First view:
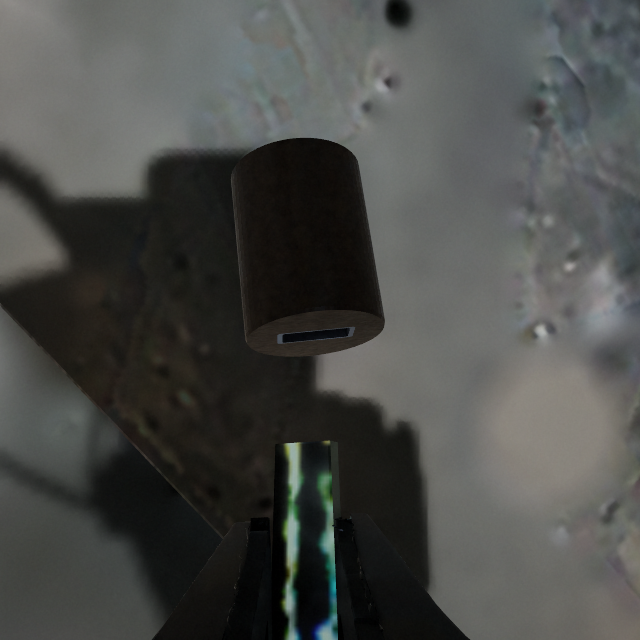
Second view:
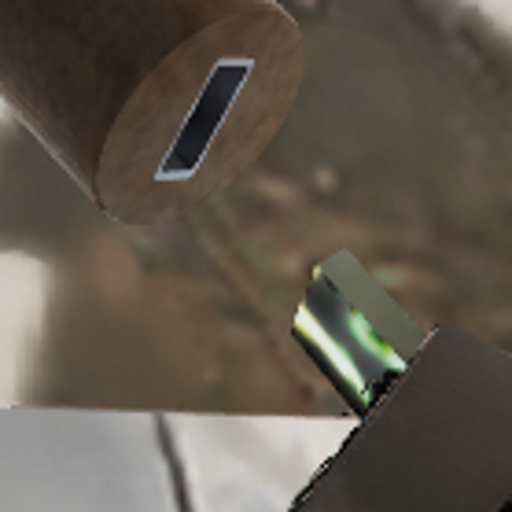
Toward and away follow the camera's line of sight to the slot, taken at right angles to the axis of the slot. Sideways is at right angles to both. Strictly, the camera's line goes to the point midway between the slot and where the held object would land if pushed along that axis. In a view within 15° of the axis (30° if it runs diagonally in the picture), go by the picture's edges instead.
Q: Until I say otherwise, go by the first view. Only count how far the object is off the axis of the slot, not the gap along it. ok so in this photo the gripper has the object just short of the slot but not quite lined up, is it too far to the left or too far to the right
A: too far to the left
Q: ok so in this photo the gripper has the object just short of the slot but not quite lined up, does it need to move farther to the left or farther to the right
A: farther to the right
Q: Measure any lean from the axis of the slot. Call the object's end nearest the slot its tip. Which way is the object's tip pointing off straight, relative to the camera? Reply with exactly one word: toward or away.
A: toward
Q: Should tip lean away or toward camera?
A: away
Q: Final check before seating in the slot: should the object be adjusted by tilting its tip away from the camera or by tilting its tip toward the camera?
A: It should be adjusted by tilting its tip 3° away from the camera.
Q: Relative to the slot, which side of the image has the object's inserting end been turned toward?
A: Right
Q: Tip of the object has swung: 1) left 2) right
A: 2
